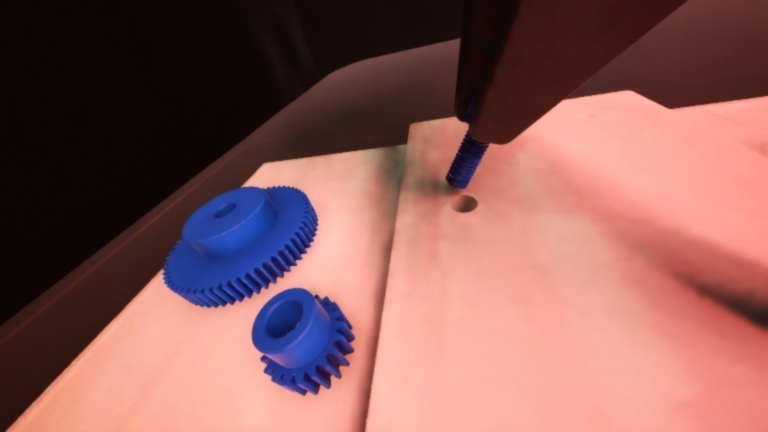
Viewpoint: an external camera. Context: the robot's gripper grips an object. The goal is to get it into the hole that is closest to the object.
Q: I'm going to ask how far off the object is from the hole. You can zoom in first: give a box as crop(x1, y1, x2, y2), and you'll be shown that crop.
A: crop(400, 130, 500, 230)
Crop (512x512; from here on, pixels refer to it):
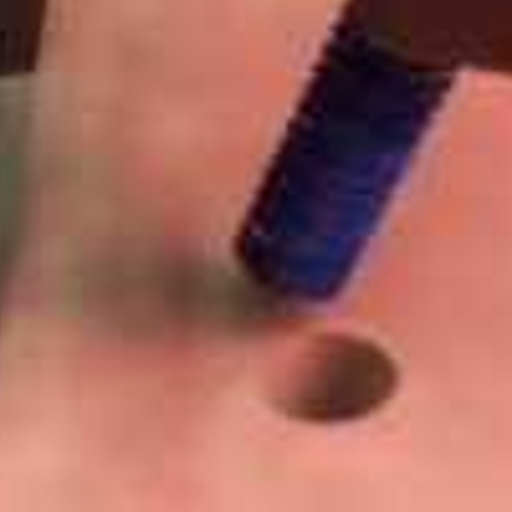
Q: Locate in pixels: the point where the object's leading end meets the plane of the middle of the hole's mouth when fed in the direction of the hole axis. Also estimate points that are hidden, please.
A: [286, 311]
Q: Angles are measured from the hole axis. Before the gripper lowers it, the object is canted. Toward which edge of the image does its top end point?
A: Right
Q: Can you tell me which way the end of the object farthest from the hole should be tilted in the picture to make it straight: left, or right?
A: Left
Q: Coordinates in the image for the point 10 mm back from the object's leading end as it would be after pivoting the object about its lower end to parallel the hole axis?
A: [284, 138]
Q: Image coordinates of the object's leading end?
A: [285, 269]
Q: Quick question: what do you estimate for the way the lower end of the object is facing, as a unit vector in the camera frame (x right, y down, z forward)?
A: [-0.22, 0.74, 0.63]
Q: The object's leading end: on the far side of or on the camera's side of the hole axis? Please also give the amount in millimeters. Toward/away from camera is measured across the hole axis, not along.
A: 7.0 mm to the far side
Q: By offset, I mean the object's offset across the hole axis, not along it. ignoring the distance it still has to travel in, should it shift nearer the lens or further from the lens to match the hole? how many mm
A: nearer the lens, 7.0 mm
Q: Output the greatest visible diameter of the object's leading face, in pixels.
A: 121
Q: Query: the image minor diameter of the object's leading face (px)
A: 53
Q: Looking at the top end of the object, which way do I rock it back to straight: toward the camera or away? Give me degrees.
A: Toward the camera, 8°
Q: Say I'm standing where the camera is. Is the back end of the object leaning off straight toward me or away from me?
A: Away
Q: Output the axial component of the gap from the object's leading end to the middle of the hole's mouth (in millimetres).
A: 3.6
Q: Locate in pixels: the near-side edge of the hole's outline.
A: [323, 421]
